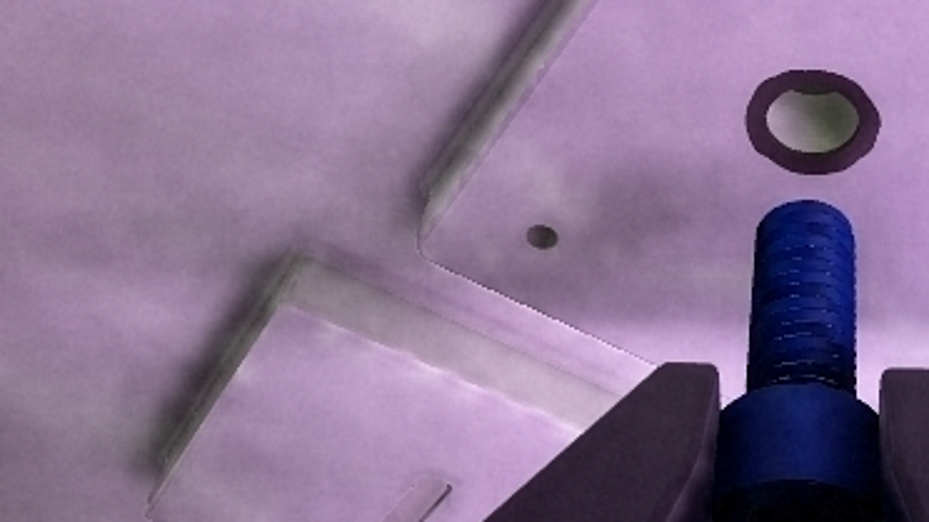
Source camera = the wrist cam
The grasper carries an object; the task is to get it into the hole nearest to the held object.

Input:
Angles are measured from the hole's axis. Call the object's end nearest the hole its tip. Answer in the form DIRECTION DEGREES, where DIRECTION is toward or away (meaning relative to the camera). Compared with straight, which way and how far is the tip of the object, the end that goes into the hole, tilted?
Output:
toward 2
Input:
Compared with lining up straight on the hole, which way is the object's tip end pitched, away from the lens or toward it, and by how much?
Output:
Toward the lens, 2°
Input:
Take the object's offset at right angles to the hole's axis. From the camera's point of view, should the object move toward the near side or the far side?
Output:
Toward the far side.
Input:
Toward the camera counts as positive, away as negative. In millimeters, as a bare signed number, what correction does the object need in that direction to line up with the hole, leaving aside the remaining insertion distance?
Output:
-3
